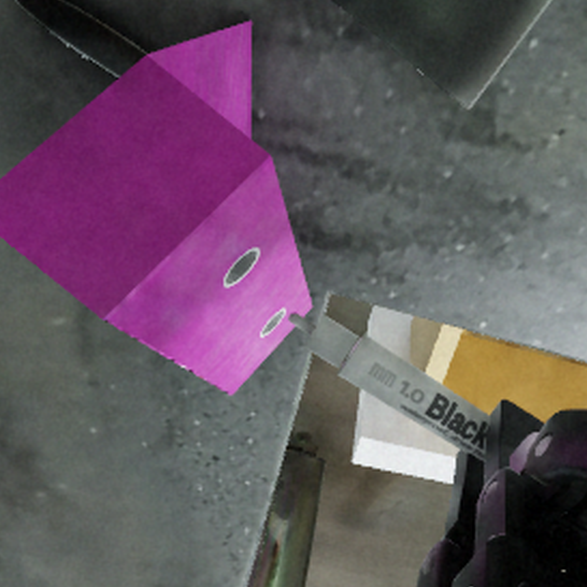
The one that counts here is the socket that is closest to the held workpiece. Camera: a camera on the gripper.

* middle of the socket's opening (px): [241, 267]
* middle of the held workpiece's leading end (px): [289, 314]
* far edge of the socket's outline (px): [247, 271]
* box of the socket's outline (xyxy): [225, 250, 257, 284]
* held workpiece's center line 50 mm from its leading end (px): [457, 421]
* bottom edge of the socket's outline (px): [226, 284]
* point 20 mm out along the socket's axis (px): [302, 316]
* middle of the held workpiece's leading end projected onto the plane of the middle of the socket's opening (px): [229, 266]
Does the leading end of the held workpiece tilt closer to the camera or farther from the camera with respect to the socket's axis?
closer
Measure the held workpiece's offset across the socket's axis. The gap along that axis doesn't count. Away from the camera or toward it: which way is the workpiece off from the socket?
toward
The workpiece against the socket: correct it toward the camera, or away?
away
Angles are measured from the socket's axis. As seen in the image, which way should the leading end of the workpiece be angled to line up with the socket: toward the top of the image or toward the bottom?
top
